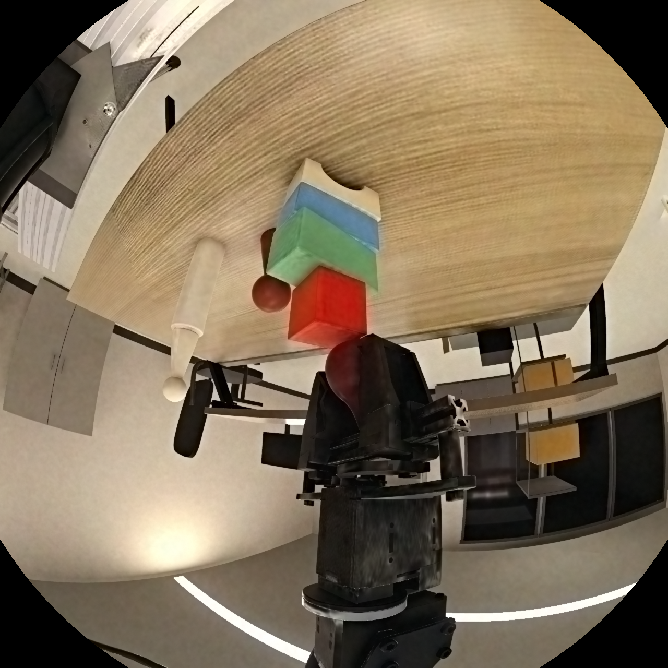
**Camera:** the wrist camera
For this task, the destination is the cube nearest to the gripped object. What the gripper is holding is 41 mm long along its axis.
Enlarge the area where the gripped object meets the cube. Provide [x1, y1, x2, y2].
[260, 250, 460, 450]
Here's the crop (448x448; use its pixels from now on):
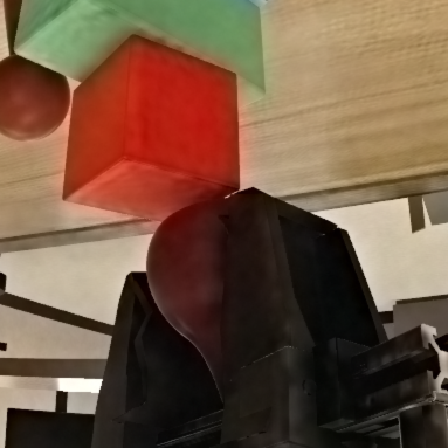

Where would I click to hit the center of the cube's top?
[149, 196]

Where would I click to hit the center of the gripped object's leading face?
[216, 230]

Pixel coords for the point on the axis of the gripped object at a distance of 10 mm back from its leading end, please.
[223, 270]

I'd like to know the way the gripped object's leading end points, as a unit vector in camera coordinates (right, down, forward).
[-0.11, -0.84, 0.53]

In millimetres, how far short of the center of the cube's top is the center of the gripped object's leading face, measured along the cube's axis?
6 mm

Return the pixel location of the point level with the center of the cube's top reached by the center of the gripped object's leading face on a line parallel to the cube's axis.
[216, 204]

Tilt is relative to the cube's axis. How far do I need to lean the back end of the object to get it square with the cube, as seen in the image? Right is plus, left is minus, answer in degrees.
-9°

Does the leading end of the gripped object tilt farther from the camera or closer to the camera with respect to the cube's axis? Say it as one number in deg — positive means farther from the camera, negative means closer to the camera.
+10

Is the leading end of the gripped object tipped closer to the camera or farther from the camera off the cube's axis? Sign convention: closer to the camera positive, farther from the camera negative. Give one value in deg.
-10

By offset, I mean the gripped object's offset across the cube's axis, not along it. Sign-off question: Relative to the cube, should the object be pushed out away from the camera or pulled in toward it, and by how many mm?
In toward the camera, 4 mm

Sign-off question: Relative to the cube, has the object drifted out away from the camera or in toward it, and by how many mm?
Out away from the camera, 4 mm

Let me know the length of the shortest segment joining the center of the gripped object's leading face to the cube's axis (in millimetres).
16
